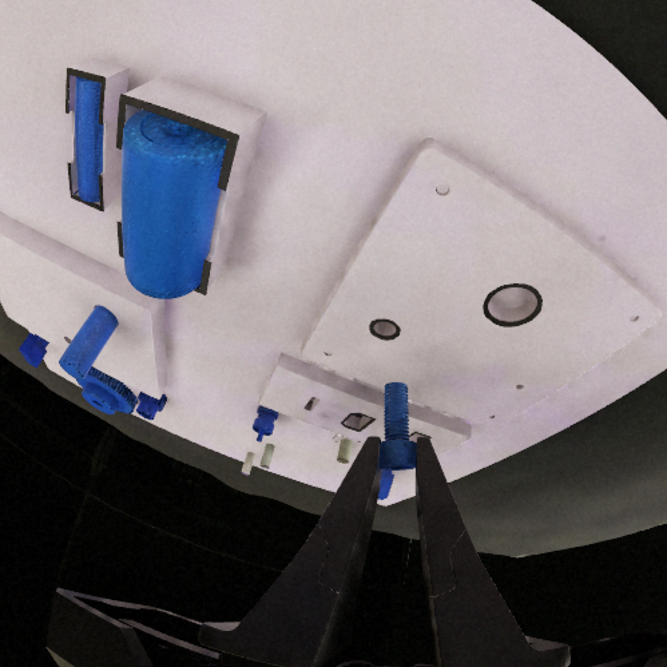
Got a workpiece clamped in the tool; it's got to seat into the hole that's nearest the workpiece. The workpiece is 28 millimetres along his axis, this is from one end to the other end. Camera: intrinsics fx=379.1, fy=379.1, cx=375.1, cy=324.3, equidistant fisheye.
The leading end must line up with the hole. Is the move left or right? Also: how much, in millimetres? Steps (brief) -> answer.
Leading end at (396,386), hole at (384,329)
Gap along the axis ≈ 25.2 mm
Pushed straight in, it lands at (403,331)
Its miss has a component of 18.9 px right
Scale that way ≈ 2.6 px/mm
Offset = 18.9 / 2.6 = 7.3 mm
=> Left, 7.3 mm
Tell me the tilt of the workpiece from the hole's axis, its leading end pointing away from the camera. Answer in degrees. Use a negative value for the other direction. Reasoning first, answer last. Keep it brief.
If it were straight, the workpiece would be seen about 58° from end-on
It's seen about 69° from end-on
Its tail end leans 69 - 58 = 11° farther from the camera, so its leading end points closer to the camera
=> -11
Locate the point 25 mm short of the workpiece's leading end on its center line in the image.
(397,458)
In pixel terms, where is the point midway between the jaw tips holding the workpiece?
(402,440)
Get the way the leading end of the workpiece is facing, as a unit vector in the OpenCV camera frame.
[0.00, -0.86, 0.51]
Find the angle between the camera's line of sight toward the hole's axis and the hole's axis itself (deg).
49°
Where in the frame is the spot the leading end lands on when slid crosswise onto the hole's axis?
(375,384)
